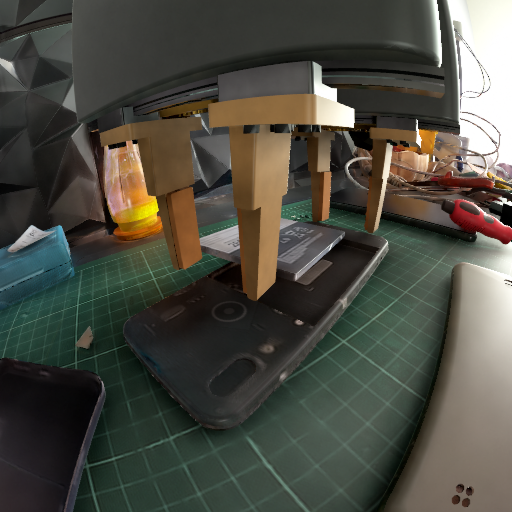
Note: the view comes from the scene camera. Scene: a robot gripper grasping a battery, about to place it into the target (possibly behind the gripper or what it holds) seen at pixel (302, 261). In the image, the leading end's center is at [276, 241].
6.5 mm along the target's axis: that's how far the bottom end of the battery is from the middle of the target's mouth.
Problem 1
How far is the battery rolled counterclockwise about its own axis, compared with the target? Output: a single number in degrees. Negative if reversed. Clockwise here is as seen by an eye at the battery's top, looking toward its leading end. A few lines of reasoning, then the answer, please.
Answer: Across its leading end, its midline runs from [235, 231] to [326, 254]
Matched to the target, that would run from [239, 229] to [323, 256]
So it's rolled about 8° counterclockwise
Answer: 8

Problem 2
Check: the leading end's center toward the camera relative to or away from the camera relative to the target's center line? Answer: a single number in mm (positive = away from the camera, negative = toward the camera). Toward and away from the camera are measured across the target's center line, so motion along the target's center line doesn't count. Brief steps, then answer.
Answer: Leading end at [276, 241], target at [302, 261]
Gap along the axis ≈ 6.5 mm
Pushed straight in, it lands at [277, 251]
Its miss has a component of 9.8 px away from the camera
Scale that way ≈ 0.83 px/mm
Offset = 9.8 / 0.83 = 11.8 mm
Answer: 11.8

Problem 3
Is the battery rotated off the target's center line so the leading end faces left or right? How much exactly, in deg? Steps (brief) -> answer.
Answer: Leading end at [276, 241]
10 mm back along its center line: [278, 224]
If it were straight, that would be at [276, 224]
The difference has a component of 1.9 px right
At about 1.81 px/mm, that's 1.9 / 1.81 = 1.0 mm
Its top leans asin(1.0 / 10) = 6° that way, so its leading end points left
Answer: Left, 6°

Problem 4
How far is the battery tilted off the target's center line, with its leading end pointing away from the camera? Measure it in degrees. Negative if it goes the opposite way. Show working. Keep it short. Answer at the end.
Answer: If it were straight, the battery would be seen about 66° from end-on
It's seen about 71° from end-on
Its top leans 71 - 66 = 5° away from the camera, so its leading end points toward the camera
Answer: -5

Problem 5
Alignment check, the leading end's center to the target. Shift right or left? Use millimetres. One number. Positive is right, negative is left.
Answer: 13.7
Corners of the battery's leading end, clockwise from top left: [189, 248], [267, 219], [344, 236], [294, 283]
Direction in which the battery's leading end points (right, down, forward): [-0.04, 0.92, 0.39]
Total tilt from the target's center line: 8°
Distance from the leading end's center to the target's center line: 18.1 mm
